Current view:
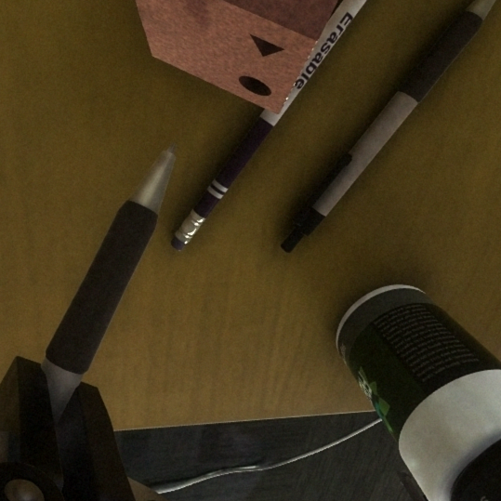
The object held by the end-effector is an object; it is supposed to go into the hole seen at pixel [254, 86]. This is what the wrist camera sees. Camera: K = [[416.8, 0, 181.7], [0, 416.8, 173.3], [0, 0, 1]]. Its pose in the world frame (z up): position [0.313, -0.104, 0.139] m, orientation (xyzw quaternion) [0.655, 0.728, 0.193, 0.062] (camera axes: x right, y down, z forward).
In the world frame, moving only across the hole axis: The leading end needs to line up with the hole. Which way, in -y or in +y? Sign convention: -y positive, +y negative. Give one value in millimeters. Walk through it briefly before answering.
Move right ≈ 11.6 mm, along [0.31, 0.90, 0.32]
Move away from the camera ≈ -0.1 mm, along [0.44, 0.16, -0.88]
y: 11.6 × 0.9 + -0.1 × 0.16 = 10.4 mm
Answer: -10.4
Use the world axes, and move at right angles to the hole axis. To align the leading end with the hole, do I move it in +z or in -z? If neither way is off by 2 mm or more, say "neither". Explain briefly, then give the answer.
Move right ≈ 11.6 mm, along [0.31, 0.90, 0.32]
Move away from the camera ≈ -0.1 mm, along [0.44, 0.16, -0.88]
z: 11.6 × 0.32 + -0.1 × -0.88 = 3.8 mm
Answer: +z
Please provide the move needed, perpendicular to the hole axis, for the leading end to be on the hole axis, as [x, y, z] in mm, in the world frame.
[3.6, 10.3, 3.7]
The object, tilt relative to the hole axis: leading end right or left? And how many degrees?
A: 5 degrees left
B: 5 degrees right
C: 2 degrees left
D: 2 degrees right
C
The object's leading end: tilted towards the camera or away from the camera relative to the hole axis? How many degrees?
9 degrees away
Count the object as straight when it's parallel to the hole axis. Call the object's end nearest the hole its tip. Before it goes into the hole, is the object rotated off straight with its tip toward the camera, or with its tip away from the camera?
It's rotated with its tip away from the camera.
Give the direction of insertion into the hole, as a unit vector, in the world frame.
[-0.84, 0.41, -0.35]
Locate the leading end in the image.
[174, 143]
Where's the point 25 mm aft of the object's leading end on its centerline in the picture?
[131, 232]
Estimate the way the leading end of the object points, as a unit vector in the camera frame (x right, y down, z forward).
[0.41, -0.87, 0.27]
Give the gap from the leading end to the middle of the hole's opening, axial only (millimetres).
23.4
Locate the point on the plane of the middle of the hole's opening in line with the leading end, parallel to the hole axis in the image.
[215, 65]
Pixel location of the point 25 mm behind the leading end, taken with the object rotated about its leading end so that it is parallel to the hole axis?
[127, 231]
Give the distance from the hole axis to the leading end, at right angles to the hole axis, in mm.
11.6
